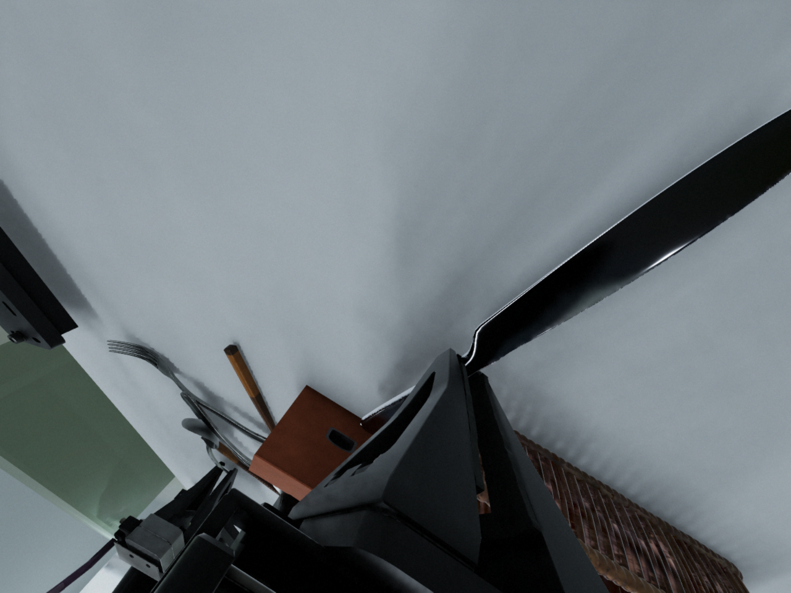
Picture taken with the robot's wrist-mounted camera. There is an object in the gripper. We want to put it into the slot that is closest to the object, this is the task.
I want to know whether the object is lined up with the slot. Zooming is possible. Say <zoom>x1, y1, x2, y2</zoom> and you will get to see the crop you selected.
<zoom>310, 370, 420, 480</zoom>
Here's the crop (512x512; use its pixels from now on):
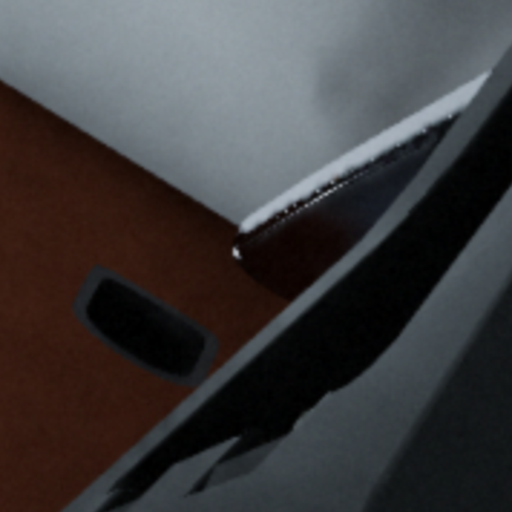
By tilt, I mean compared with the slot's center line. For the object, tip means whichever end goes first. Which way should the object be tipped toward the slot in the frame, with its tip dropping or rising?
dropping
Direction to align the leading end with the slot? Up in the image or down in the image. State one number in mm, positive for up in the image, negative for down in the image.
1.9
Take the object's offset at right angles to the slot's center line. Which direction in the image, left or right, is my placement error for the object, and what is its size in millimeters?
Right, 8.7 mm
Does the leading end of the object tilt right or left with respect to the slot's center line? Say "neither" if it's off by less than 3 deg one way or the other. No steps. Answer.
Left
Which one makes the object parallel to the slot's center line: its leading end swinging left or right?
Right
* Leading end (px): (263, 276)
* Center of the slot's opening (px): (144, 329)
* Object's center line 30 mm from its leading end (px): (363, 211)
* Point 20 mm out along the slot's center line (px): (186, 279)
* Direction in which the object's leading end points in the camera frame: [-0.51, 0.60, 0.62]
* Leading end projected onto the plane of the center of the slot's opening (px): (194, 351)
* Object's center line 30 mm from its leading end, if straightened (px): (347, 186)
